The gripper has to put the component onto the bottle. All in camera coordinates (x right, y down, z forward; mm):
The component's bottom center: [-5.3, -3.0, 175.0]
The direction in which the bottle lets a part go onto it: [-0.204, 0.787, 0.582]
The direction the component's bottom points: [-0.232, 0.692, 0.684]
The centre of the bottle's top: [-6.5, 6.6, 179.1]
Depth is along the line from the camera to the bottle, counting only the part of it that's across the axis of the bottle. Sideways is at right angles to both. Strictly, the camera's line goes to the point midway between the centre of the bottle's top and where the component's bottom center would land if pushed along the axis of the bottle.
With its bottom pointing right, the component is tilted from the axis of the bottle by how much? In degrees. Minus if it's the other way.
-3
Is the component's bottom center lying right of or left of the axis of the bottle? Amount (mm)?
1 mm left
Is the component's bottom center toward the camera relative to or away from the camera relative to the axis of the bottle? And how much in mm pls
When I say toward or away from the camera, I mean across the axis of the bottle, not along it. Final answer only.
2 mm away
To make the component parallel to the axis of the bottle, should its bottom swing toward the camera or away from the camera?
Toward
